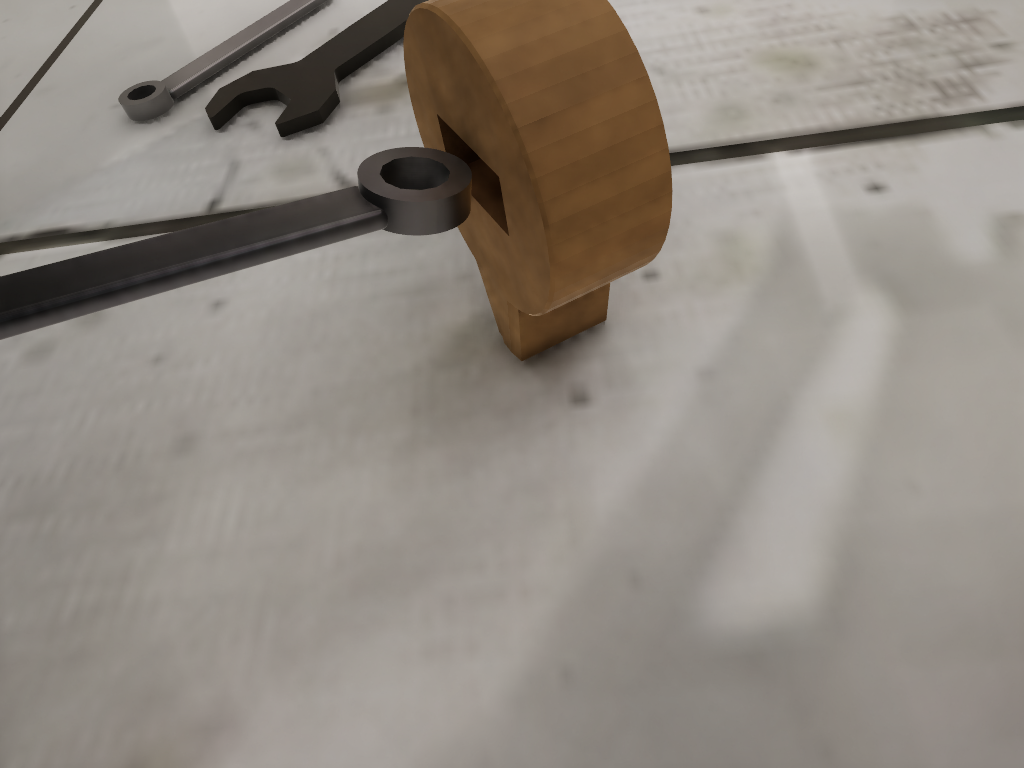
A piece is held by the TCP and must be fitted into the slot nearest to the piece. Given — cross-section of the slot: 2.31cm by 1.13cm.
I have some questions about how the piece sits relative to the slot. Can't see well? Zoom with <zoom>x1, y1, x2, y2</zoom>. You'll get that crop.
<zoom>110, 0, 640, 530</zoom>
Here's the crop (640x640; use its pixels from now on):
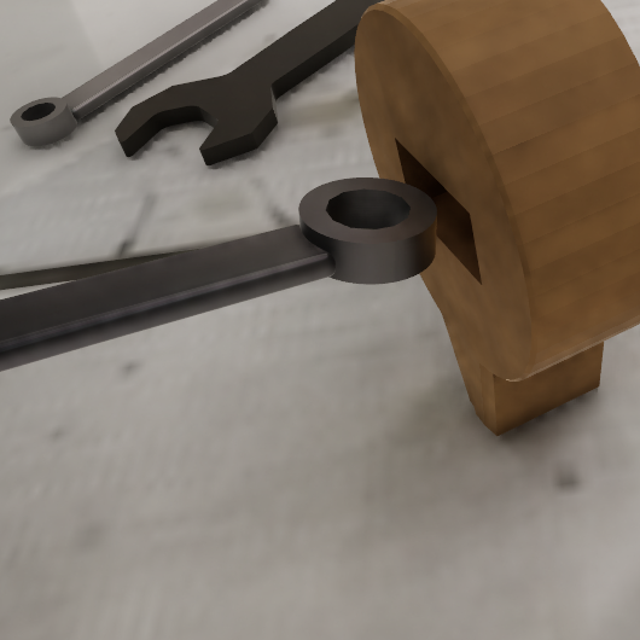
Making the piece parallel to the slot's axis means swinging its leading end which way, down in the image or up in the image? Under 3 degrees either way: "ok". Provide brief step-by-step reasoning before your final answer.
Leading end at (425, 213)
50 mm back along its center line: (42, 319)
If it were straight, that would be at (66, 364)
The difference has a component of 48.3 px up in the image
At about 9.01 px/mm, that's 48.3 / 9.01 = 5.4 mm
Its tail end leans asin(5.4 / 50) = 6° that way, so its leading end points down in the image
=> Up
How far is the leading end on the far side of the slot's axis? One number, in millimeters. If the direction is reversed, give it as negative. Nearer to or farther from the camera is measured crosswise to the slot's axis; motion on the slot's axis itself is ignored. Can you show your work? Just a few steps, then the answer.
Leading end at (425, 213), slot at (437, 209)
Gap along the axis ≈ 1.7 mm
Pushed straight in, it lands at (436, 208)
Its miss has a component of 0.3 px away from the camera
Scale that way ≈ 2.04 px/mm
Offset = 0.3 / 2.04 = 0.1 mm
=> 0.1
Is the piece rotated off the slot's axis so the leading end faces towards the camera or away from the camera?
Away
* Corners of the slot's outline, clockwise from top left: (394, 137), (469, 213), (482, 286), (410, 207)
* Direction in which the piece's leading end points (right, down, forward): [0.81, -0.36, 0.46]
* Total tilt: 15 degrees
